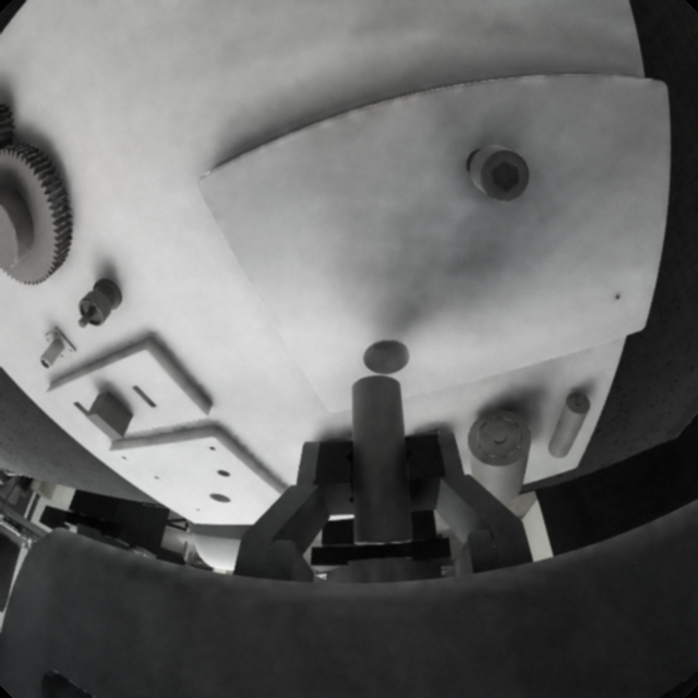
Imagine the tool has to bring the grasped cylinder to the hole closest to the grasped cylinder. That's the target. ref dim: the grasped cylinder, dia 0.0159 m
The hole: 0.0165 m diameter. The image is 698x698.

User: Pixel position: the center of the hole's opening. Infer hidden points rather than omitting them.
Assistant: [386, 357]
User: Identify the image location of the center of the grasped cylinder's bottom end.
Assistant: [376, 386]
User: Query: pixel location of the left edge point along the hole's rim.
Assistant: [363, 360]
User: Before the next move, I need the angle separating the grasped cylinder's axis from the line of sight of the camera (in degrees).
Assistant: 62
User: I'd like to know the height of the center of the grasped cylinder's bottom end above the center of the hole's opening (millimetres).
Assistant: 15.4
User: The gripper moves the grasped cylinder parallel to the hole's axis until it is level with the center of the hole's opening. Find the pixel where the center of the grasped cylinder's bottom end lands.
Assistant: [373, 354]
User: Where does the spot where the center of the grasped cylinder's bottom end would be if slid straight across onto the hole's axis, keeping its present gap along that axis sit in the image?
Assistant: [390, 389]
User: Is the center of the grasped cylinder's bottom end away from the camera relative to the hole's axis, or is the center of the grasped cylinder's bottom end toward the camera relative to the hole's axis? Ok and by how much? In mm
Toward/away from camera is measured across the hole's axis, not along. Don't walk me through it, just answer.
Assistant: 2.3 mm toward
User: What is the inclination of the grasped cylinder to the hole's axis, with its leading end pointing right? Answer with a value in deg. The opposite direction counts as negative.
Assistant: 1
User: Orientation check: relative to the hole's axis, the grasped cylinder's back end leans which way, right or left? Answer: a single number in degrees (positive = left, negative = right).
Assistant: 1
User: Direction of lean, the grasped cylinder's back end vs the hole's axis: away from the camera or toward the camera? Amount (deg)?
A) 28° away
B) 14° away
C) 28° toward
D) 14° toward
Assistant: B
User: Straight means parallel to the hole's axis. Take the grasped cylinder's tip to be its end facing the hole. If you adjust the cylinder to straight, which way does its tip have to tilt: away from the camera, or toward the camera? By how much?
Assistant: Away from the camera, 14 degrees
